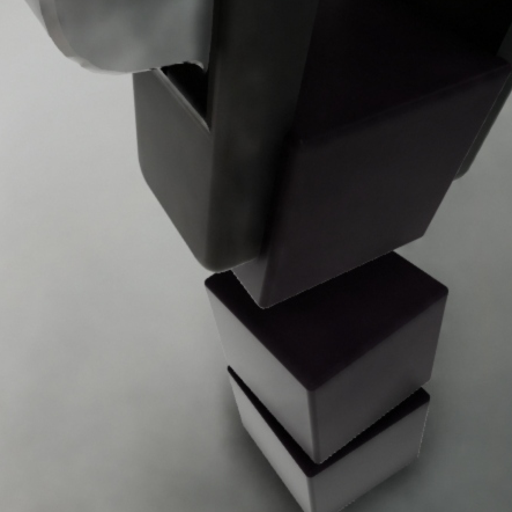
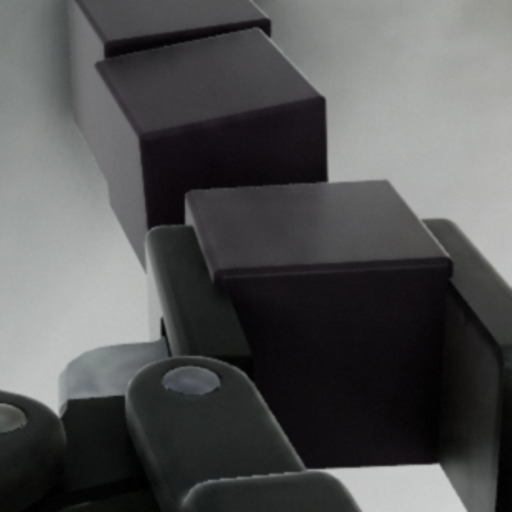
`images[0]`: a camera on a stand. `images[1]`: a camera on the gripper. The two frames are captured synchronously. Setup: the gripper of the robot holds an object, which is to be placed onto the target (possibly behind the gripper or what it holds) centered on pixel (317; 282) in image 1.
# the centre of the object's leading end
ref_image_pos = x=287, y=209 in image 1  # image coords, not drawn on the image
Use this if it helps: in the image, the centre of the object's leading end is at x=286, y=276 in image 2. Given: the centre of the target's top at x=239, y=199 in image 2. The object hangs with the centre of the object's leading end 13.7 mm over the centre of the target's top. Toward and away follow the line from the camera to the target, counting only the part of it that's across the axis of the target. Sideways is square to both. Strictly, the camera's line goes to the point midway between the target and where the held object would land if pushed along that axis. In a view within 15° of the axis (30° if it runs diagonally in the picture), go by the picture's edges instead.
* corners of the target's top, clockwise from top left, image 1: x=200, y=279, x=322, y=199, x=453, y=287, x=309, y=391
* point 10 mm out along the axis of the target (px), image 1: x=314, y=237
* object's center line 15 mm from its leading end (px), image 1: x=307, y=120
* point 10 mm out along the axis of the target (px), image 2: x=265, y=237
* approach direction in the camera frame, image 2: [-0.13, -0.46, 0.88]
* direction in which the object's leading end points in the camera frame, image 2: [0.05, -0.33, 0.94]
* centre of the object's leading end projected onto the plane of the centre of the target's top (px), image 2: x=248, y=222
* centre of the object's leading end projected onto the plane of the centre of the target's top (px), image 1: x=293, y=272

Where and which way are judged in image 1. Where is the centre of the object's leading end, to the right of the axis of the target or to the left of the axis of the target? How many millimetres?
3.3 mm left

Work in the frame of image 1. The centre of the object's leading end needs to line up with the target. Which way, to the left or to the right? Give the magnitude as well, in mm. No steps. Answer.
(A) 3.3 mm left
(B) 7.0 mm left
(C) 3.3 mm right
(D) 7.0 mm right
C

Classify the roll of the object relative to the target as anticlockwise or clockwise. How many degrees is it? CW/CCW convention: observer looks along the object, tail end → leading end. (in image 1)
5° clockwise

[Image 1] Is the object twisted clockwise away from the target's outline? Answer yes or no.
Yes

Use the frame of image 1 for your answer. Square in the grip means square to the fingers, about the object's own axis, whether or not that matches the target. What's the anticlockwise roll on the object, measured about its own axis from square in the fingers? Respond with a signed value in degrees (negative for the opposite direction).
1

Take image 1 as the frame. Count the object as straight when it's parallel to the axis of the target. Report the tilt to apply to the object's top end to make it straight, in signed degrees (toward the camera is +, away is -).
-2°

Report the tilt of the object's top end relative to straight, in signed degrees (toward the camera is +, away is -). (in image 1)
+2°

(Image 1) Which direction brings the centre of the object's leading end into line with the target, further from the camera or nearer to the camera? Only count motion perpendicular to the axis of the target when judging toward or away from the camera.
nearer

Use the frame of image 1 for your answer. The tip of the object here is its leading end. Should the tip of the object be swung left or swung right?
It should be swung right.

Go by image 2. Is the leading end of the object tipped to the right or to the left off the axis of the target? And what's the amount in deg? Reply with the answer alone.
4° right

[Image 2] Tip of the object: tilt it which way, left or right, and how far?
4° to the left
